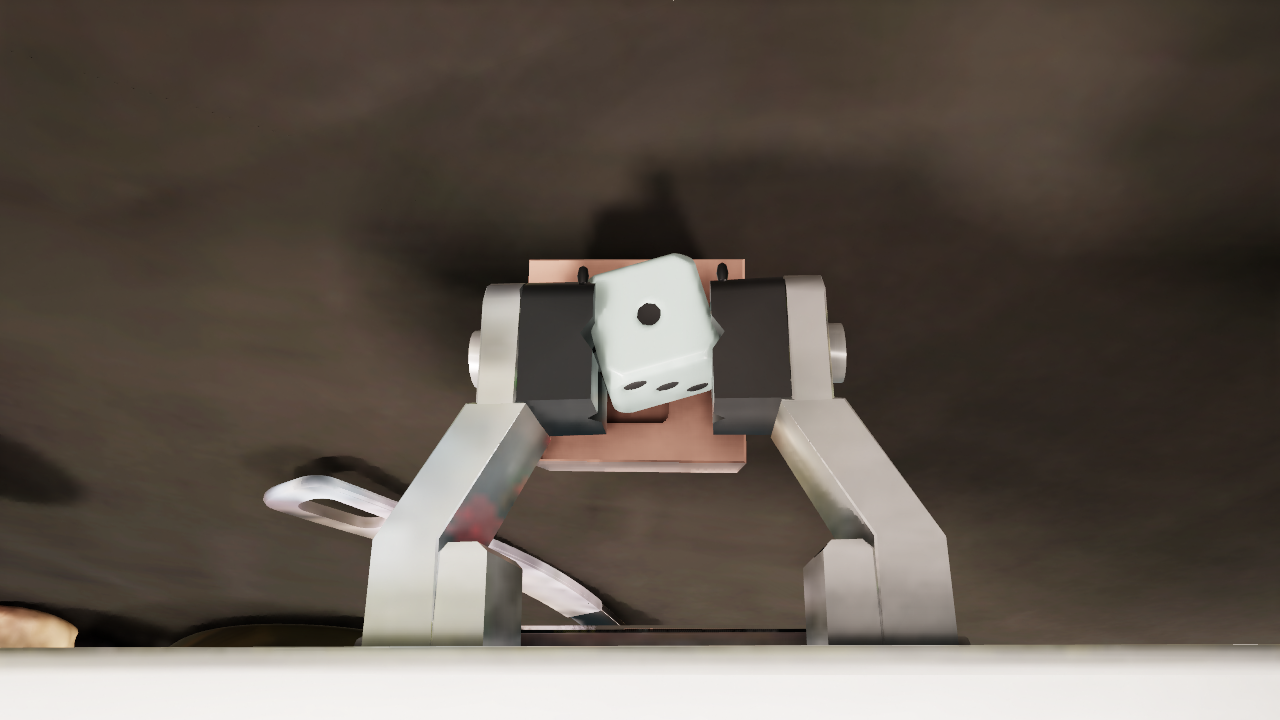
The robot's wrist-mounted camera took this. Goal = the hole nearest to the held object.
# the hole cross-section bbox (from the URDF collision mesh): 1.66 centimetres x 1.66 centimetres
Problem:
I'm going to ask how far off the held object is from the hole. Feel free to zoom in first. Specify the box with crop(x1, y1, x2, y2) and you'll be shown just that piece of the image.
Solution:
crop(540, 240, 840, 540)
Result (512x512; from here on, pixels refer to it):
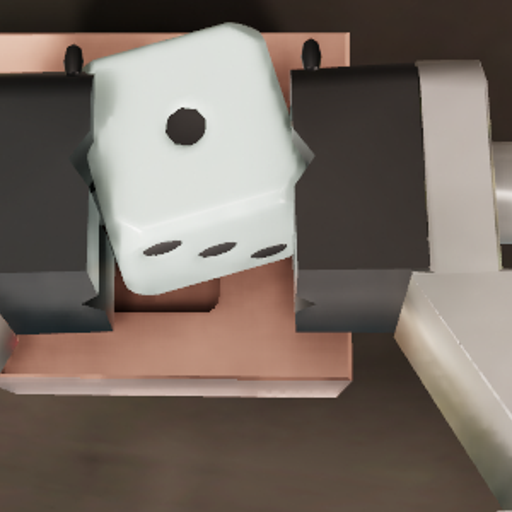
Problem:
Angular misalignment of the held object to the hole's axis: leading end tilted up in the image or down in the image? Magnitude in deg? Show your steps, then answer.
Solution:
Leading end at (197, 195)
10 mm back along its center line: (190, 153)
If it were straight, that would be at (192, 171)
The difference has a component of 19.0 px up in the image
At about 12.33 px/mm, that's 19.0 / 12.33 = 1.5 mm
Its rear end leans asin(1.5 / 10) = 9° that way, so its leading end points down in the image
Final answer: down, 9 degrees
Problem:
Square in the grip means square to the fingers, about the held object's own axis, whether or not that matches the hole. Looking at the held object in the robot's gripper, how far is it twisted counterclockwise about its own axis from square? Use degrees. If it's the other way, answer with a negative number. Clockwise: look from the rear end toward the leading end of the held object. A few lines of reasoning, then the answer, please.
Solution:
Across its leading end, its midline runs from (108, 220) to (285, 170)
Square in the fingers, that would run from (105, 197) to (289, 193)
So it's rolled about 15° counterclockwise
Final answer: 15
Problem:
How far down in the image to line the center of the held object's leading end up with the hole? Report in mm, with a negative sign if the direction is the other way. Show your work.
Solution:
Leading end at (197, 195), hole at (128, 221)
Gap along the axis ≈ 7.6 mm
Pushed straight in, it lands at (200, 211)
Its miss has a component of 9.3 px up in the image
Scale that way ≈ 10.82 px/mm
Offset = 9.3 / 10.82 = 0.9 mm
Final answer: 0.9
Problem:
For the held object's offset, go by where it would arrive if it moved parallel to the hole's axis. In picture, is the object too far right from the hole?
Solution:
Yes
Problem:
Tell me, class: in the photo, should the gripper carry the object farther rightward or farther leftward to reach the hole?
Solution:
It should carry it farther leftward.
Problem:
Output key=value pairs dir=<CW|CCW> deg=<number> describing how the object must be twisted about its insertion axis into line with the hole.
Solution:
dir=CW deg=17
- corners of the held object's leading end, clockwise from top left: (86, 138), (259, 90), (312, 254), (131, 305)
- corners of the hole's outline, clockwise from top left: (40, 132), (220, 132), (219, 313), (35, 311)
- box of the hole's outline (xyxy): [35, 132, 220, 313]
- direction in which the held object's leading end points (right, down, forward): [0.07, 0.33, 0.94]
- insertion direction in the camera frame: [0.06, 0.18, 0.98]
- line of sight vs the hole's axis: 11 degrees
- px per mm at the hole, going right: 10.9
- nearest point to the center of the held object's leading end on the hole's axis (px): (121, 206)
